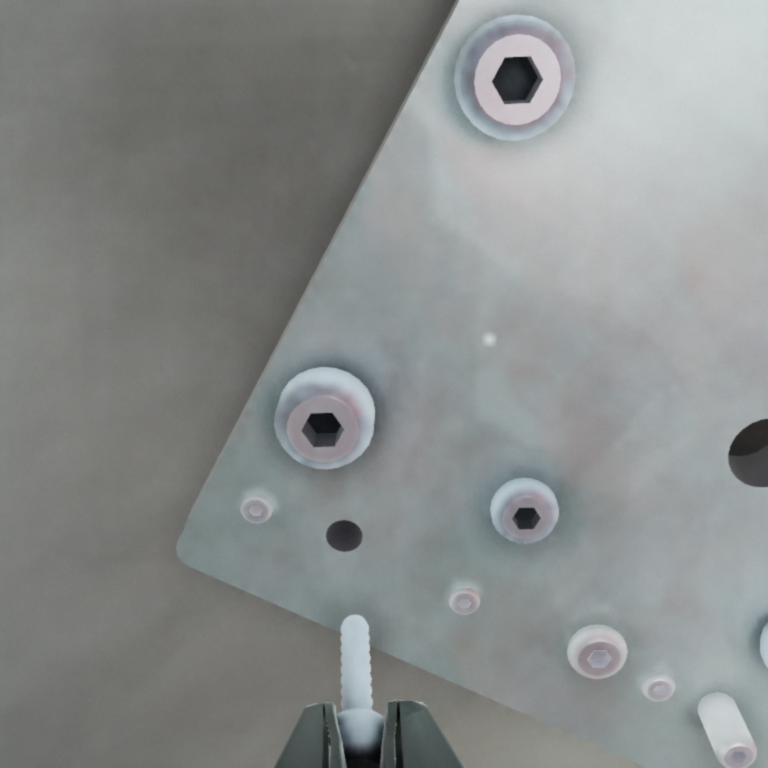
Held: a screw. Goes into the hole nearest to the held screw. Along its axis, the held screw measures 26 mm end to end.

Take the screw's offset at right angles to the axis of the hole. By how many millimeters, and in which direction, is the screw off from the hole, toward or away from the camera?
7 mm away from the camera
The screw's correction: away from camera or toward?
Toward the camera.
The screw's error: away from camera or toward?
Away from the camera.
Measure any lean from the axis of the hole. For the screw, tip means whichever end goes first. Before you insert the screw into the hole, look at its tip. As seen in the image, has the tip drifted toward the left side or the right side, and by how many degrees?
The left side, 4 degrees
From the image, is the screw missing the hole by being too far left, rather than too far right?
No
